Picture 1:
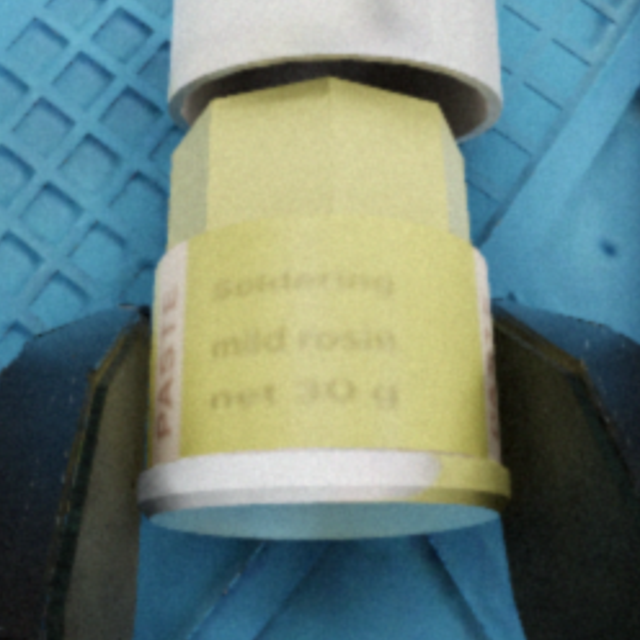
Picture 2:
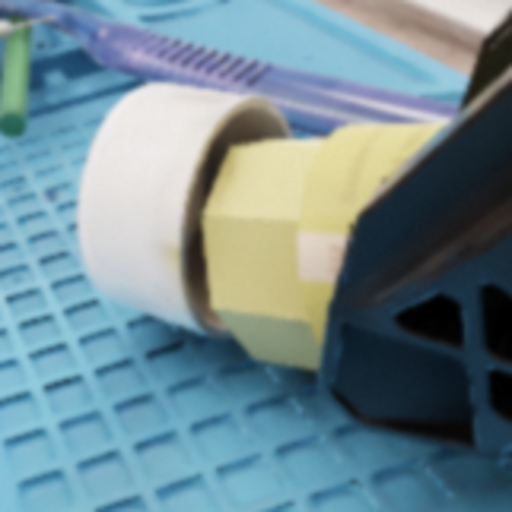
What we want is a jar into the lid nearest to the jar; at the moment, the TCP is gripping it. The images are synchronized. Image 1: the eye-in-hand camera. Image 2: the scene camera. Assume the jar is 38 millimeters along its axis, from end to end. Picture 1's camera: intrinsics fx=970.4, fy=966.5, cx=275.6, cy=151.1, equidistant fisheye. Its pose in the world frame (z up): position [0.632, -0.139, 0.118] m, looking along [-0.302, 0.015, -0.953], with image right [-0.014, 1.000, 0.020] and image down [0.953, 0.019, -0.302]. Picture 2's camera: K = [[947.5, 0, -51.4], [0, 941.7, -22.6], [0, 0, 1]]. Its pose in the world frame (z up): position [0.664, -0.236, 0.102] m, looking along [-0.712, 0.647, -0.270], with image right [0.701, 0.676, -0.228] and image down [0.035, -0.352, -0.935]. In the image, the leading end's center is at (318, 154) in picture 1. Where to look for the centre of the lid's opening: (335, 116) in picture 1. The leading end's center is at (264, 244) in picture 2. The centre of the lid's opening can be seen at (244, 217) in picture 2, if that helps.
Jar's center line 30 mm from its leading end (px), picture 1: (323, 438)
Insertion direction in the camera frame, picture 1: [0.01, -0.96, 0.28]
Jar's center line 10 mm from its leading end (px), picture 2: (332, 249)
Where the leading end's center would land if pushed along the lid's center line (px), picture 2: (241, 238)
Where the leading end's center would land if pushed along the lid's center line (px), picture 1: (318, 123)
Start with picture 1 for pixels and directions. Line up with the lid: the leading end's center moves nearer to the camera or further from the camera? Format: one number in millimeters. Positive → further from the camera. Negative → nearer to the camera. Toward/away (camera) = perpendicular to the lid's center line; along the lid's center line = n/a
-2.5
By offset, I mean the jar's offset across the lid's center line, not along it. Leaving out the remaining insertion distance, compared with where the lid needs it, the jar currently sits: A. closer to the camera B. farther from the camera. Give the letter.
B
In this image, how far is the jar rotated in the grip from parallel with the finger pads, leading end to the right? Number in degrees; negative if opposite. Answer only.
1
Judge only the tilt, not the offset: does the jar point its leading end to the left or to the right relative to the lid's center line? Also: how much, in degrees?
Left, 1 degree
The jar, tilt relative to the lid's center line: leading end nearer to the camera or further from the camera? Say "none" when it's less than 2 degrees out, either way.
Further
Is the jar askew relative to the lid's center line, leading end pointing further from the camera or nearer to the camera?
Further
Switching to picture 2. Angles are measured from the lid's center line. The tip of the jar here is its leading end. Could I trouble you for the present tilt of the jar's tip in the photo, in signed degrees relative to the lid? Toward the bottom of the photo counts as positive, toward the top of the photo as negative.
+10°
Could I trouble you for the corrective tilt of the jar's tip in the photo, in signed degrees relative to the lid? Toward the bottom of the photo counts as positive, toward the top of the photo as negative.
-10°
